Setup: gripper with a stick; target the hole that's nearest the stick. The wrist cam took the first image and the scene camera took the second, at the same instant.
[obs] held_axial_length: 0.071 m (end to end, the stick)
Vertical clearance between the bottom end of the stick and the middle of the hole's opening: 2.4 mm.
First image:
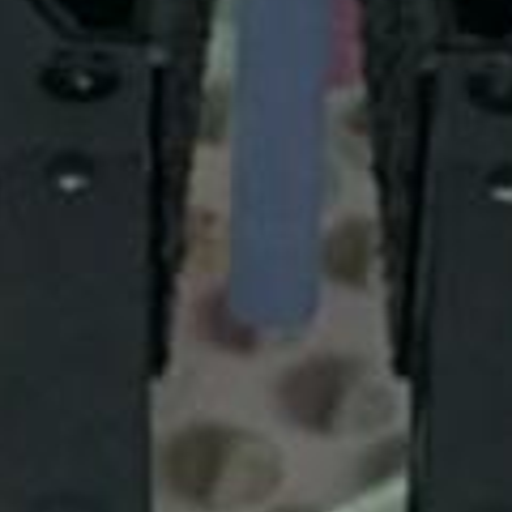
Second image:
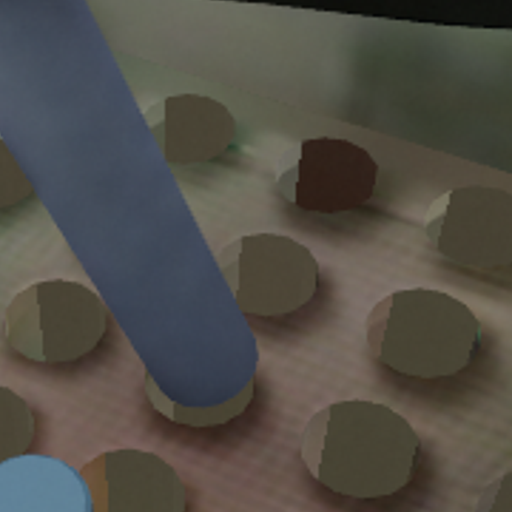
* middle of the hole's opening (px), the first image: (269, 317)
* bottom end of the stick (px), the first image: (272, 305)
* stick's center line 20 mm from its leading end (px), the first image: (279, 122)
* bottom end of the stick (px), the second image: (204, 360)
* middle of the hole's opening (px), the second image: (199, 380)
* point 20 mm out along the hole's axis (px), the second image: (206, 225)
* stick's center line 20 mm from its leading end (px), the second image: (132, 232)
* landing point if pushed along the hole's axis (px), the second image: (203, 376)
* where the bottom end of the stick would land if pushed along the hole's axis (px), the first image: (272, 321)

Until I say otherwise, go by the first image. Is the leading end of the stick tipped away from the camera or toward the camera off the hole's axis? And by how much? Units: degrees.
toward, 17°

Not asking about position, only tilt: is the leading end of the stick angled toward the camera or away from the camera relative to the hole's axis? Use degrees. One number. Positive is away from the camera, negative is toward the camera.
-17

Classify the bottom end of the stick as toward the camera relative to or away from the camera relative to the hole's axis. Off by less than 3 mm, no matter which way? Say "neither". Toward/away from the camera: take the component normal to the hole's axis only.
neither

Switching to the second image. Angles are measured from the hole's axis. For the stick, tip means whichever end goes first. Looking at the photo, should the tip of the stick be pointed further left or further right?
It should be pointed further left.

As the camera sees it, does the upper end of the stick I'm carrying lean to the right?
No
